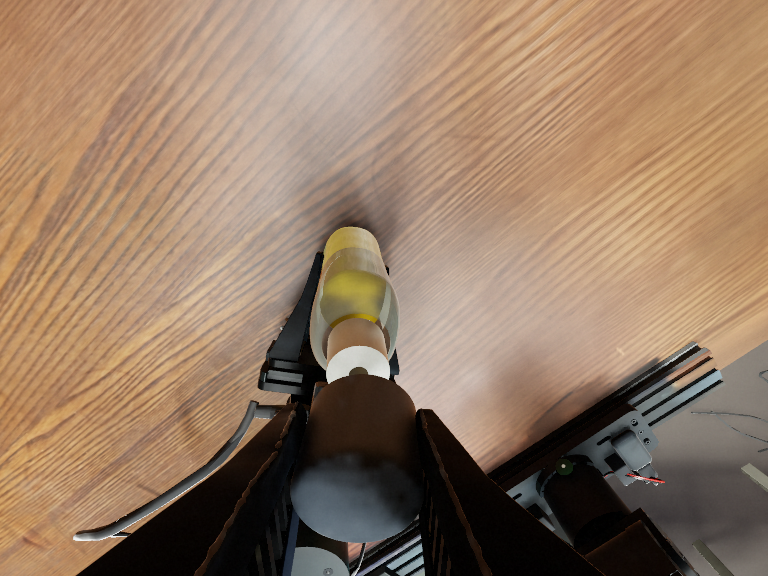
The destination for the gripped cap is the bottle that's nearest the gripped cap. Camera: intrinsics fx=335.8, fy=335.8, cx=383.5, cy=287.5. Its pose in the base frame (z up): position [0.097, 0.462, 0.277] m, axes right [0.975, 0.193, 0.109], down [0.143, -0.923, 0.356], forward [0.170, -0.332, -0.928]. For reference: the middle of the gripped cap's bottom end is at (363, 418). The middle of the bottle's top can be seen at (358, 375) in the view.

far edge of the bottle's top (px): (360, 401)
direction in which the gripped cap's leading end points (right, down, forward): [0.00, -0.36, 0.93]
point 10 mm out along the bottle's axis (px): (359, 390)
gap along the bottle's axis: 35.1 mm
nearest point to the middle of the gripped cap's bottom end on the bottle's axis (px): (362, 442)
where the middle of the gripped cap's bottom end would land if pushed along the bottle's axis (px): (358, 355)

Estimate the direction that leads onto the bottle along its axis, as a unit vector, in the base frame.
[0.00, 0.00, -1.00]

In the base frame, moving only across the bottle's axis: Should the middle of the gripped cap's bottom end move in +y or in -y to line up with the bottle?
-y

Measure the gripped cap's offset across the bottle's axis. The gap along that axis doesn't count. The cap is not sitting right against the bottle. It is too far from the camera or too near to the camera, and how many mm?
Too near to the camera, by 9.1 mm.

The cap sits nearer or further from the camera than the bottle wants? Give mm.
Nearer, 9.1 mm.

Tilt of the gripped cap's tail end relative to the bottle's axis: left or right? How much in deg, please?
left, 6°

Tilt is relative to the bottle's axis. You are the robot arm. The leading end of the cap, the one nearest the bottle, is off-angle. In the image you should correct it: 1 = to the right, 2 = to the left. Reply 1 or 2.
2
